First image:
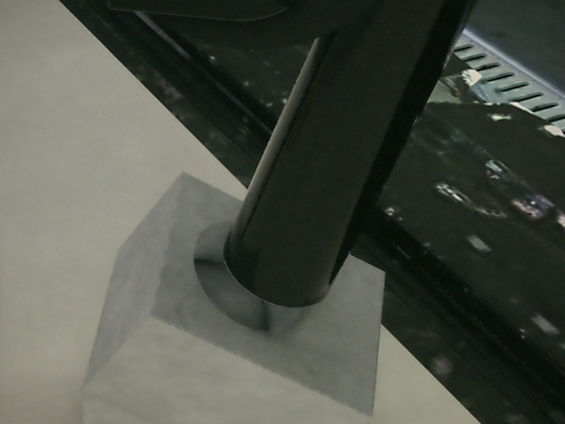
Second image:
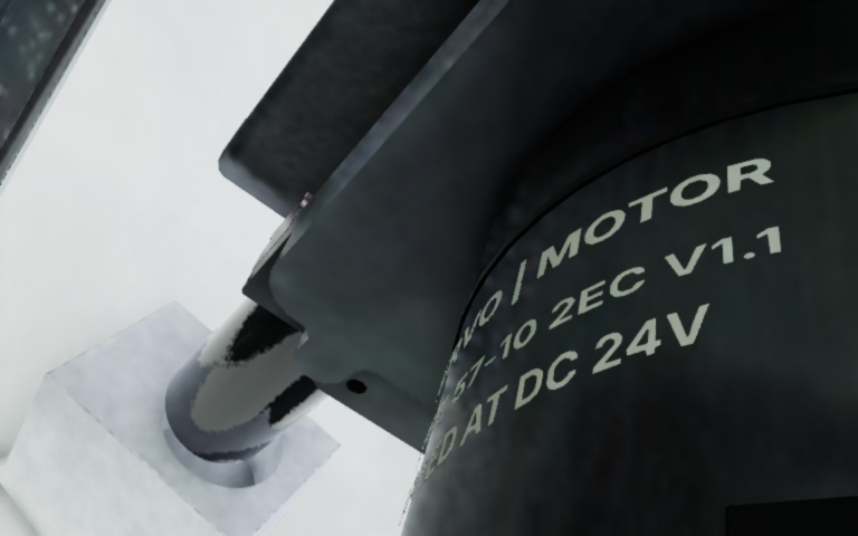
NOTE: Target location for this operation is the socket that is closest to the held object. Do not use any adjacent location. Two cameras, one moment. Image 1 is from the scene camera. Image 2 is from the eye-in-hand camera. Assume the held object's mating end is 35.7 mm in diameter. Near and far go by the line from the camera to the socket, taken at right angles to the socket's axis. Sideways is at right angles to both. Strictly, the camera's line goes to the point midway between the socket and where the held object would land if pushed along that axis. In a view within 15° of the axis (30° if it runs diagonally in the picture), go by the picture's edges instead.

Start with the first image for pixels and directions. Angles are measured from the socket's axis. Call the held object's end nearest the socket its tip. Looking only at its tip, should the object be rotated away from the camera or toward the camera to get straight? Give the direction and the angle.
Away from the camera, 4°
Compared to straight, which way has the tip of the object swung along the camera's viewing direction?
Toward the camera
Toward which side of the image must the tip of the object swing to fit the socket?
Left
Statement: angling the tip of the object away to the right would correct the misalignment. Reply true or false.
false
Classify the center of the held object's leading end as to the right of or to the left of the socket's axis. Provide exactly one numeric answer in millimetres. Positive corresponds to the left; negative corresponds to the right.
-5
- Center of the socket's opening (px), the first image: [250, 274]
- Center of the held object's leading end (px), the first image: [276, 269]
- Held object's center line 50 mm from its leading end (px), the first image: [336, 143]
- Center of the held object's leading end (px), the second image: [218, 410]
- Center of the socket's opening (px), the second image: [224, 433]
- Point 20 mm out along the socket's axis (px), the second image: [249, 394]
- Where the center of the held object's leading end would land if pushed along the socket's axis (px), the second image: [210, 423]
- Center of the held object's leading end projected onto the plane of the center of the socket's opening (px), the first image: [265, 280]
